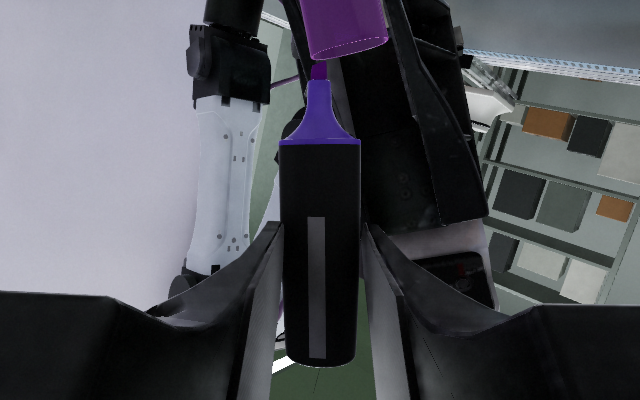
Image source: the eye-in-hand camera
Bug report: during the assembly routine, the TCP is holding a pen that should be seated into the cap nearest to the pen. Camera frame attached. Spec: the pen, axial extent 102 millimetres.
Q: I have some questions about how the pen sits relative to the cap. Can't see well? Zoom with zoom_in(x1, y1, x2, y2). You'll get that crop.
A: zoom_in(190, 0, 430, 240)
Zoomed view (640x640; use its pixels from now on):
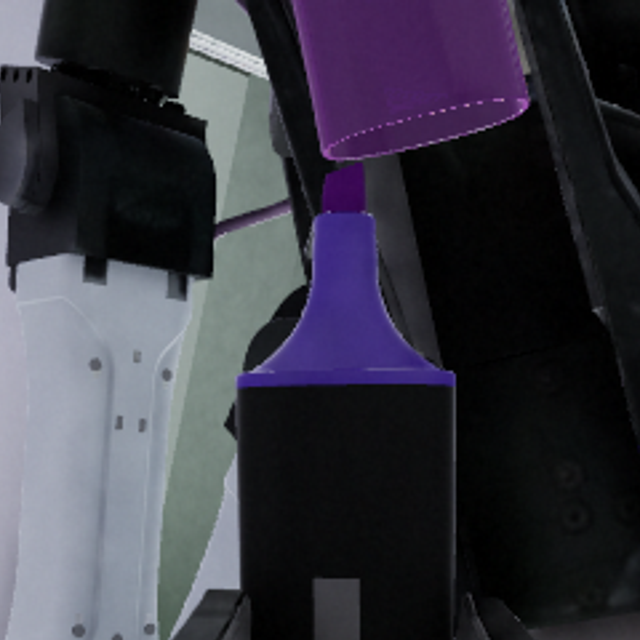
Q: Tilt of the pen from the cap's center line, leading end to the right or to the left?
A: Right
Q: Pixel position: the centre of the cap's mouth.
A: (425, 130)
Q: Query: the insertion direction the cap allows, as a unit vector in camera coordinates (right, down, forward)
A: [-0.21, -0.97, -0.08]
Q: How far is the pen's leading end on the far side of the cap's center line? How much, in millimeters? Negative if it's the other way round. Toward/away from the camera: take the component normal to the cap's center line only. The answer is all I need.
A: -6.2
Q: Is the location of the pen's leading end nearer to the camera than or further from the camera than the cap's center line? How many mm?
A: Nearer, 6.2 mm
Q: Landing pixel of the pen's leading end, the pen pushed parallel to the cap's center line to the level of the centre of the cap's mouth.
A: (340, 138)
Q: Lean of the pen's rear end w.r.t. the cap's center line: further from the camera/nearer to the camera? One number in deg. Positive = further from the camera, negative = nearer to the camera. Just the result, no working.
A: -2
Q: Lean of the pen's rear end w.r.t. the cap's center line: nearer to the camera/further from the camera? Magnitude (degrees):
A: Nearer, 2°
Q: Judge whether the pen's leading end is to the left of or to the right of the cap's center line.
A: Left
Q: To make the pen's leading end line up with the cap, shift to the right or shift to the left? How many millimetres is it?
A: Right, 10.7 mm
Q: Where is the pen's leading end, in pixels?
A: (345, 163)
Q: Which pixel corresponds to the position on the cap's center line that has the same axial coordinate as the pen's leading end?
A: (430, 154)
